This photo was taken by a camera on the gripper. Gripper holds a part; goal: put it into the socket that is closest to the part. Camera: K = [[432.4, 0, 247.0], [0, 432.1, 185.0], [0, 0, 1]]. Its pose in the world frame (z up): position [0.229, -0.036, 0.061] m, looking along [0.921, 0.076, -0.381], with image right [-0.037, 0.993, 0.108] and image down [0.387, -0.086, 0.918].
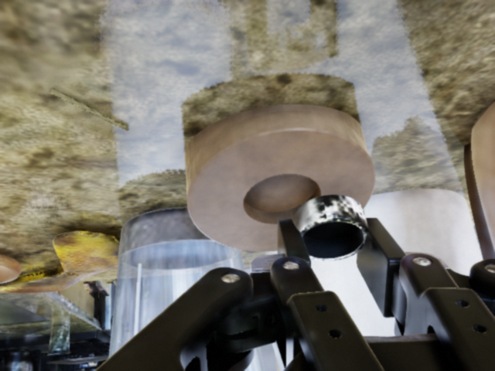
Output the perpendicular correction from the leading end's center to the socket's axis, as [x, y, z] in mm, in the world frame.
[6.1, -15.0, 2.0]
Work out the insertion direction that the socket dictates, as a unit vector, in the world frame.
[0.32, 0.00, -0.95]
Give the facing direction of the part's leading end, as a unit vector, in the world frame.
[0.34, 0.09, -0.94]
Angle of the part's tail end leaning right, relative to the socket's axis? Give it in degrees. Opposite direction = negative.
-5
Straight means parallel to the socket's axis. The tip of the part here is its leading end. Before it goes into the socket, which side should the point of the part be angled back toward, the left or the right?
It should be angled back toward the left.
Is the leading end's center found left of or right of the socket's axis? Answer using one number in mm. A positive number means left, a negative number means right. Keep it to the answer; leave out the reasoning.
-16
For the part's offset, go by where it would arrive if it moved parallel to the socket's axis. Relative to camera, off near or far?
Near
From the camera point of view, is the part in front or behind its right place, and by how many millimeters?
In front, 3 mm
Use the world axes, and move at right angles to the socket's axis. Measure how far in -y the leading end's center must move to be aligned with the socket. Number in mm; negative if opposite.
15
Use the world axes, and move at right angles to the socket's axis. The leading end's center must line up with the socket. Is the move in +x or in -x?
+x
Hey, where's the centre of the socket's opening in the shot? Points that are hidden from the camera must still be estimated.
(282, 200)
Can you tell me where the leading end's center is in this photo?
(327, 217)
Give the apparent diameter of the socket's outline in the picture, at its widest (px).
79 px
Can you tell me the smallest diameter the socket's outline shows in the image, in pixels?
48 px
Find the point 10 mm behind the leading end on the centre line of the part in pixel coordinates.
(331, 238)
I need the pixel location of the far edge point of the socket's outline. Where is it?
(289, 222)
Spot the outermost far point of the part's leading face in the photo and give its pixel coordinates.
(331, 238)
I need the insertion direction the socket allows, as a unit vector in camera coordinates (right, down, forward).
[-0.11, -0.75, 0.65]
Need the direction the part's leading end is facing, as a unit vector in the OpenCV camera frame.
[-0.02, -0.74, 0.67]
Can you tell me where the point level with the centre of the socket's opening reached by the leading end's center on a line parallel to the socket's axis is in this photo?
(318, 187)
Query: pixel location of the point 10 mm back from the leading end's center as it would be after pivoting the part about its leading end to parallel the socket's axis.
(333, 238)
